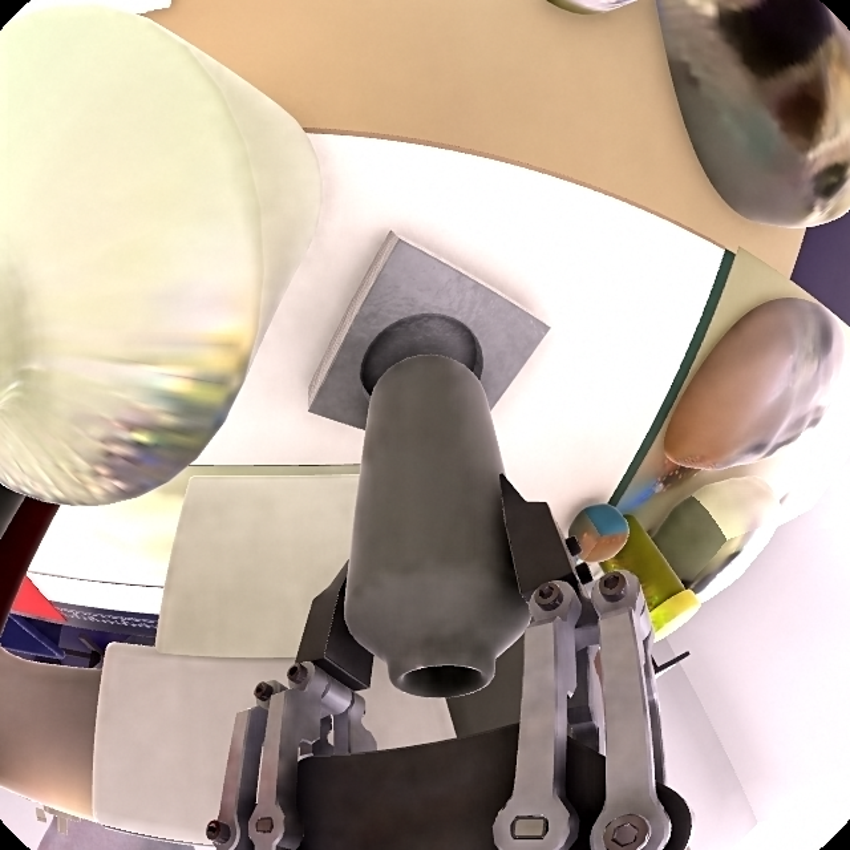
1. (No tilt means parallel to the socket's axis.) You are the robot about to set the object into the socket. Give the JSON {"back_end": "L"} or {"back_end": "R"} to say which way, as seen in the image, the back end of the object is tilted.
{"back_end": "L"}

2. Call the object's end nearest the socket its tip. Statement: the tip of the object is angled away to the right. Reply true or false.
true

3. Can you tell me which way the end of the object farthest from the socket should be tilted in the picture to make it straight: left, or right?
Right

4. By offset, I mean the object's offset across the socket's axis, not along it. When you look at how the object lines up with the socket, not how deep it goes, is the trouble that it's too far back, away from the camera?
Yes

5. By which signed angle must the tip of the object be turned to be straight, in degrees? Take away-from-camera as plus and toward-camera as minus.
-11°
